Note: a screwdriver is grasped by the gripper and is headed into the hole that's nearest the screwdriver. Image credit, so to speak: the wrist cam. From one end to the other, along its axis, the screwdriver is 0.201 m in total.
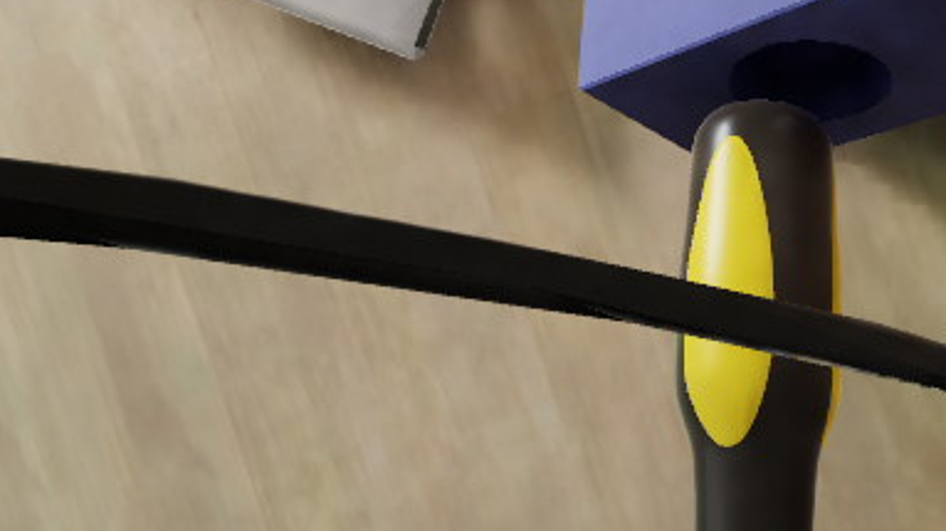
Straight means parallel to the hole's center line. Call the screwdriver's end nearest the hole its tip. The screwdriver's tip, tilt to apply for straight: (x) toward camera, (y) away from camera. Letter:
y
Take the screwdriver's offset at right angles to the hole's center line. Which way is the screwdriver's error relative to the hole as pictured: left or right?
Left
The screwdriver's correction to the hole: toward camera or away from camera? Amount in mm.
Toward camera, 1.7 mm.
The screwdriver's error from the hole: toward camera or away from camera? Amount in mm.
Away from camera, 1.7 mm.
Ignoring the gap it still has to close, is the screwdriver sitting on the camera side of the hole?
No
